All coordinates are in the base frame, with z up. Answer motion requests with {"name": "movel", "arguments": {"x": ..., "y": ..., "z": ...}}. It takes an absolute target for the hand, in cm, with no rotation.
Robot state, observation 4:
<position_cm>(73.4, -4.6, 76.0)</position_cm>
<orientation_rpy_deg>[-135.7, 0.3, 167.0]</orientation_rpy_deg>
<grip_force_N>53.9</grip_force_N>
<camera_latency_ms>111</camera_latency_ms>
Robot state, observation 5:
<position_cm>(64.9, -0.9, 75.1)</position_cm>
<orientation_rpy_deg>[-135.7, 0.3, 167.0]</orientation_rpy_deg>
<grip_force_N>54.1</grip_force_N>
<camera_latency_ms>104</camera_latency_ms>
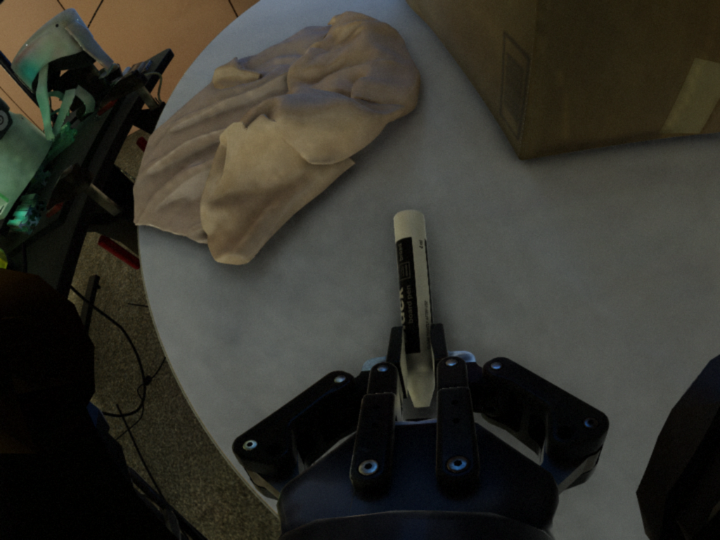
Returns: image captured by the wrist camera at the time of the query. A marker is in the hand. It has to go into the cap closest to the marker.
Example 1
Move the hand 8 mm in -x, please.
{"name": "movel", "arguments": {"x": 64.1, "y": -0.9, "z": 75.1}}
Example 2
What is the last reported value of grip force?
54.1 N
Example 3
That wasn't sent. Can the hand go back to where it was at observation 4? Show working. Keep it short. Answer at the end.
Now at (64.9, -0.9, 75.1)
Move by (8.5, -3.7, 0.9)
x: 64.9 + 8.5 = 73.4
y: -0.9 - 3.7 = -4.6
z: 75.1 + 0.9 = 76.0
Answer: {"name": "movel", "arguments": {"x": 73.4, "y": -4.6, "z": 76.0}}
